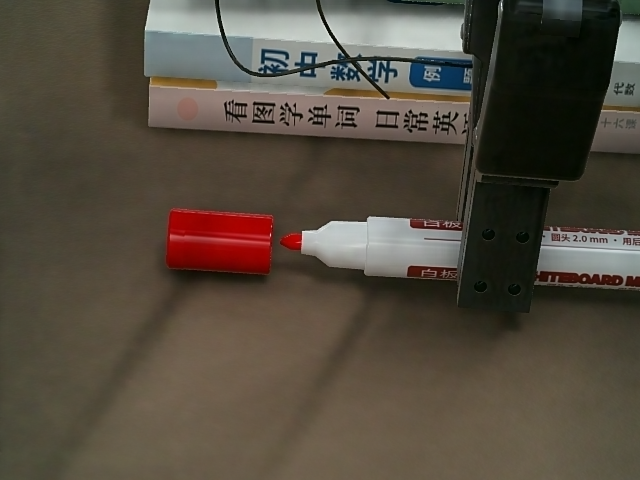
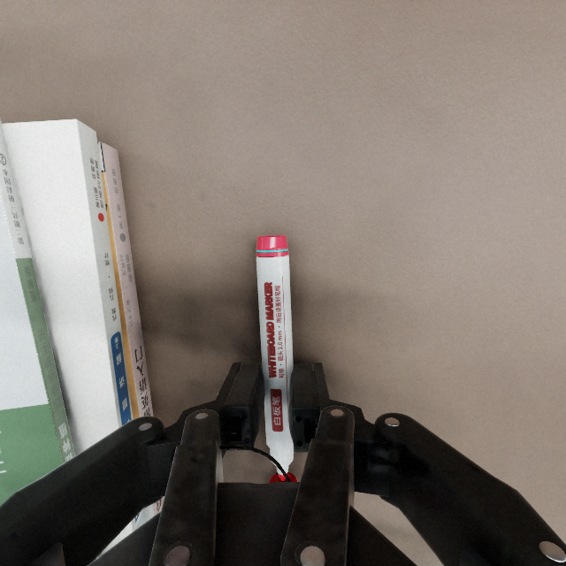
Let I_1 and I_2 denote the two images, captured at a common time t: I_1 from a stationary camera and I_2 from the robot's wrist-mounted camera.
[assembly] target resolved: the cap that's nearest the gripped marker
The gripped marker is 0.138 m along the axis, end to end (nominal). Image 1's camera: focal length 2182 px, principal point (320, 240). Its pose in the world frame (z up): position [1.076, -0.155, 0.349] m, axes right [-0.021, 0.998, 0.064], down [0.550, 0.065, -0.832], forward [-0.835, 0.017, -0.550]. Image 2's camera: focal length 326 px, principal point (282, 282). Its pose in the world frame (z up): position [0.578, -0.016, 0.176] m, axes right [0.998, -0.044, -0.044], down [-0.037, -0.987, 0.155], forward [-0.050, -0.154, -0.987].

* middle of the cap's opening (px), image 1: (271, 245)
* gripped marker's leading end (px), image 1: (280, 241)
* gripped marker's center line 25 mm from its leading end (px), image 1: (369, 246)
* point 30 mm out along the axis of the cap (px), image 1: (377, 252)
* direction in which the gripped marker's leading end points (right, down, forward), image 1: [-1.00, -0.05, -0.01]
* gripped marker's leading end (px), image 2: (283, 479)
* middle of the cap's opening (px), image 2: (283, 481)
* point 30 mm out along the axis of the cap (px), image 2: (280, 433)
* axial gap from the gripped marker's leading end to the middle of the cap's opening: 2.4 mm
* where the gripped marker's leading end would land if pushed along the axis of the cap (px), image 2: (283, 483)
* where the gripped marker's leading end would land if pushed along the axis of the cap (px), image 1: (271, 240)
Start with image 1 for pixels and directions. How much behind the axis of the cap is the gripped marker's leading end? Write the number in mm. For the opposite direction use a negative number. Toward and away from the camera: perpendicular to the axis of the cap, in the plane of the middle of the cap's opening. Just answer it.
-1.0
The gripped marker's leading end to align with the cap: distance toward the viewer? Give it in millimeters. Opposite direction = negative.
-1.0
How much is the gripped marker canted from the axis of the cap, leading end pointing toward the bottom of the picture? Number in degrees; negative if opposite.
1
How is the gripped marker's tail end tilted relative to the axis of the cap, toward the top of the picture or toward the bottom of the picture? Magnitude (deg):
1° up
